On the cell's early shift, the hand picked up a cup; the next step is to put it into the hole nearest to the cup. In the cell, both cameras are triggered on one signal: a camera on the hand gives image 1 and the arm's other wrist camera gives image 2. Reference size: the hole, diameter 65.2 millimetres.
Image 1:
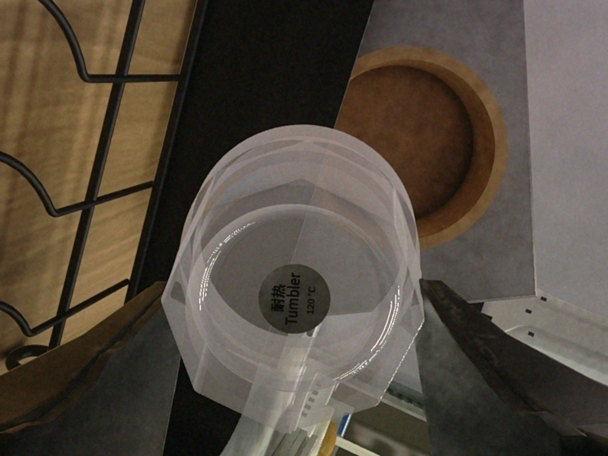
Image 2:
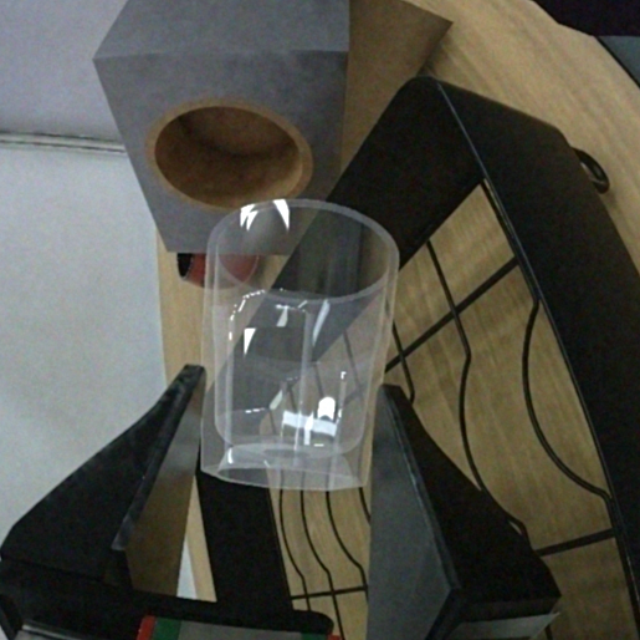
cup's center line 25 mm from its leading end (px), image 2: (296, 326)
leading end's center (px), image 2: (302, 259)
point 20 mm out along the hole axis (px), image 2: (220, 197)
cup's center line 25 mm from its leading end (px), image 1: (300, 256)
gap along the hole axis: 59.8 mm
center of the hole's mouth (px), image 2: (227, 162)
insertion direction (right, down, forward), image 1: [0.03, -0.17, 0.98]
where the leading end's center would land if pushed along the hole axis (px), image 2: (312, 135)
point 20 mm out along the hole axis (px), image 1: (410, 155)
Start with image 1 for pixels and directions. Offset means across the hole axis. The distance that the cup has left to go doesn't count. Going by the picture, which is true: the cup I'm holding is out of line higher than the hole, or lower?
lower
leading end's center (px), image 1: (302, 239)
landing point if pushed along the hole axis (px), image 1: (307, 208)
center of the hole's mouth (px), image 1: (404, 151)
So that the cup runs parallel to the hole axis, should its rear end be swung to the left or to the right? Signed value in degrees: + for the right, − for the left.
-0.6
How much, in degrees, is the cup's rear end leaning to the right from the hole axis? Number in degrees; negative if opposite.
0.6
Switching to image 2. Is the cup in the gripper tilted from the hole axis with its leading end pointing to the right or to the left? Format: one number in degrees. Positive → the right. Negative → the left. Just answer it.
0.5
